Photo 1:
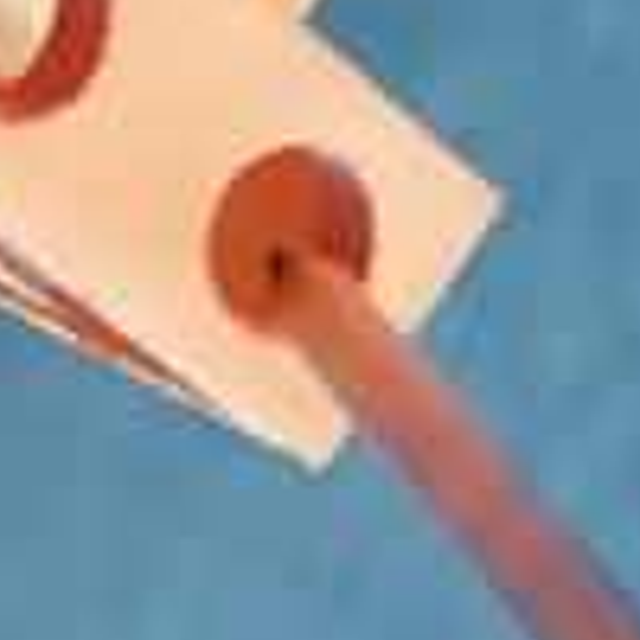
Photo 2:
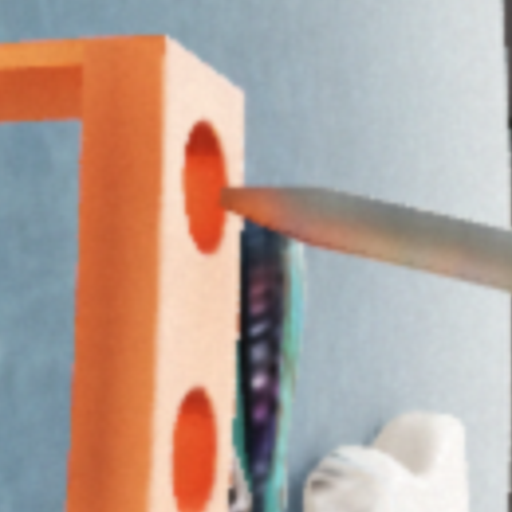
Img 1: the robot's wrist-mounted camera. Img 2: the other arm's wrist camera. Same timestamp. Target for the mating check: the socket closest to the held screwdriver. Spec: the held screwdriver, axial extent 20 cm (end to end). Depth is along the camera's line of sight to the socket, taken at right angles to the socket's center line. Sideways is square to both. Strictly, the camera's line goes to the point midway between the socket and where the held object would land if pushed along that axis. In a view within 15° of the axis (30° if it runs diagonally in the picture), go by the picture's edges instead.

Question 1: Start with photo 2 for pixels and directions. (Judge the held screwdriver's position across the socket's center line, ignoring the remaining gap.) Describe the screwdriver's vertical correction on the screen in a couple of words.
Move it up
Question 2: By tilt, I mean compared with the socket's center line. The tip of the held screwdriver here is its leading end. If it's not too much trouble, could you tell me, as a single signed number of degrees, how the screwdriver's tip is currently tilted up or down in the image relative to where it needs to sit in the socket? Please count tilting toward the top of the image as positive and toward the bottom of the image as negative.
+11°
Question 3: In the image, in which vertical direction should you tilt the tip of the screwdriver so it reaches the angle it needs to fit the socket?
Down
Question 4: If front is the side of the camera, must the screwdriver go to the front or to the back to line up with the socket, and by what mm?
To the front, 1.5 mm.
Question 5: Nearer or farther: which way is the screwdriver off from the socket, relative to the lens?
Farther
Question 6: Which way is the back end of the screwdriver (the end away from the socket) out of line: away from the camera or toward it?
Away from the camera
